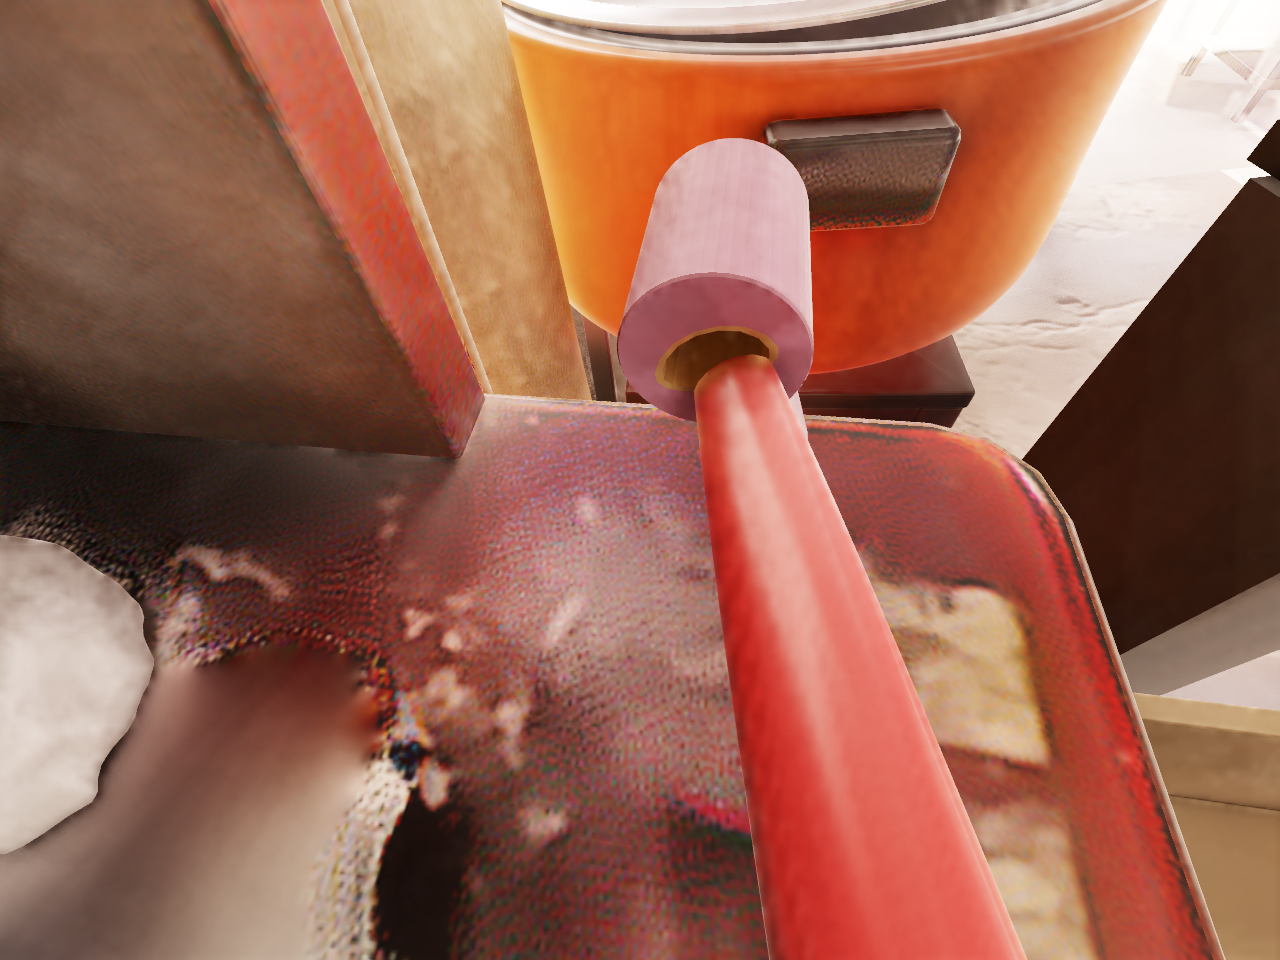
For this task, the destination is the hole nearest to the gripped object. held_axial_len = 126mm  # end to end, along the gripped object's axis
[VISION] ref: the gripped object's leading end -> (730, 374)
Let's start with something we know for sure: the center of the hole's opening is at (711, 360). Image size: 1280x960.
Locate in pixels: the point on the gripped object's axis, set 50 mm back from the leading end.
(790, 608)
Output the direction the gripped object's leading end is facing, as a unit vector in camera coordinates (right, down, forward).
[0.00, -0.63, 0.78]
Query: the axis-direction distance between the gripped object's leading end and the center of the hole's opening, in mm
1.9 mm
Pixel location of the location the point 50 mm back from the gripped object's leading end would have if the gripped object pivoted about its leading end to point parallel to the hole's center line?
(705, 661)
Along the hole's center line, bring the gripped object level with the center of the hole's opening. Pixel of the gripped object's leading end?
(731, 366)
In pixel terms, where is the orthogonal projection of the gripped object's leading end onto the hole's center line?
(711, 368)
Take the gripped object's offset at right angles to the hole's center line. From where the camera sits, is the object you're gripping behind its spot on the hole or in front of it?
Behind
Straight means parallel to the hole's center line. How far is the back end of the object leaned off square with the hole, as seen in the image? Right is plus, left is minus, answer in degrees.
9°
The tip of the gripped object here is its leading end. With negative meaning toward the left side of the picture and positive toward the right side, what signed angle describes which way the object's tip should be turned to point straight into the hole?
+9°
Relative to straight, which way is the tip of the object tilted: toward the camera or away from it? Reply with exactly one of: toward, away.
away
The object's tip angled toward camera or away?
away
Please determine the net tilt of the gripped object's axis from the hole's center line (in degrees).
18°
